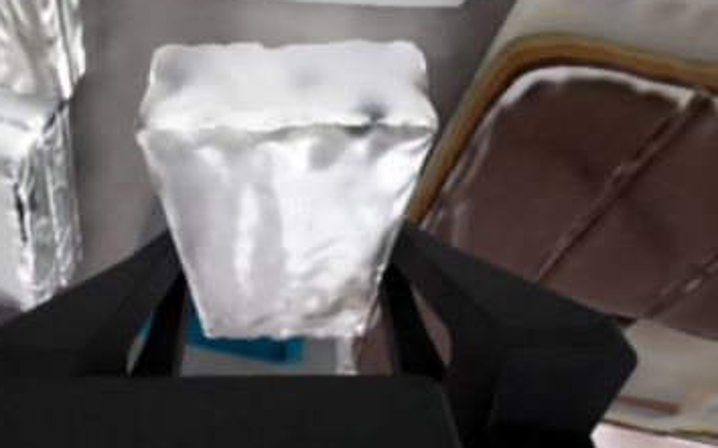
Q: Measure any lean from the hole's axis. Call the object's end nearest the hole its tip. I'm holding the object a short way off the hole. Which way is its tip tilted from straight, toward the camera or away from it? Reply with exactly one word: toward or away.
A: away
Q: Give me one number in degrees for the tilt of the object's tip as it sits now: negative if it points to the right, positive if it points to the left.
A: -8.6°
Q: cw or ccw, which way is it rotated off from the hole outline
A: ccw
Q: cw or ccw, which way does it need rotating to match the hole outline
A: cw
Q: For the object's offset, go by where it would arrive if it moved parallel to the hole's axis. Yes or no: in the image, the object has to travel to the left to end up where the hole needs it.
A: Yes
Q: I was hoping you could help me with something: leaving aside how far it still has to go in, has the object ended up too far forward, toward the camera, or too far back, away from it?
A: forward
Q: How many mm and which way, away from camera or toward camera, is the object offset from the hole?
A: 5.9 mm toward the camera.
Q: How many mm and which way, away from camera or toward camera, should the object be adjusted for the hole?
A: 5.9 mm away from the camera.
